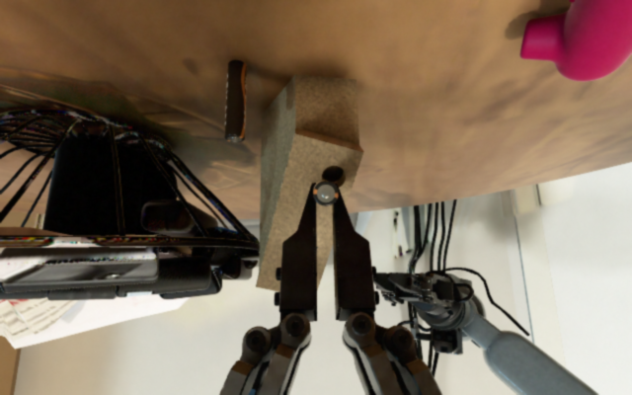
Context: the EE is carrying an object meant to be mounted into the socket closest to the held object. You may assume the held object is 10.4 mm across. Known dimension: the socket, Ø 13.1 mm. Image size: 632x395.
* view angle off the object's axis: 2.9°
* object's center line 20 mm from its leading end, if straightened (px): (324, 203)
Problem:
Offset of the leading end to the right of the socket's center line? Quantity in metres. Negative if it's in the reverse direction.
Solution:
-0.0071
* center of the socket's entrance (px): (333, 177)
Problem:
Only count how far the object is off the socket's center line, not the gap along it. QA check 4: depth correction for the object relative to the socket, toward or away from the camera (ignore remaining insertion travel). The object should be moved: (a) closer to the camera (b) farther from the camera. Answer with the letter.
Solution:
a
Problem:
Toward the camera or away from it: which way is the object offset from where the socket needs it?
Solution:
Away
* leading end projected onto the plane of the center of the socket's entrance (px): (322, 187)
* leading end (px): (322, 189)
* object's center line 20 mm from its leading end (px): (323, 191)
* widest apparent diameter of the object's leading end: 19 px
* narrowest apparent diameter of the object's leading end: 19 px
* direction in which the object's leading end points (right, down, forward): [-0.01, -0.06, 1.00]
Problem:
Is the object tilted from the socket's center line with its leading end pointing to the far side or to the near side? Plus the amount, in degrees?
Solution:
17.5° to the far side
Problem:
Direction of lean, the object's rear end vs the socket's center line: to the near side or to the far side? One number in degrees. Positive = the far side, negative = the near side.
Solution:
-17.5
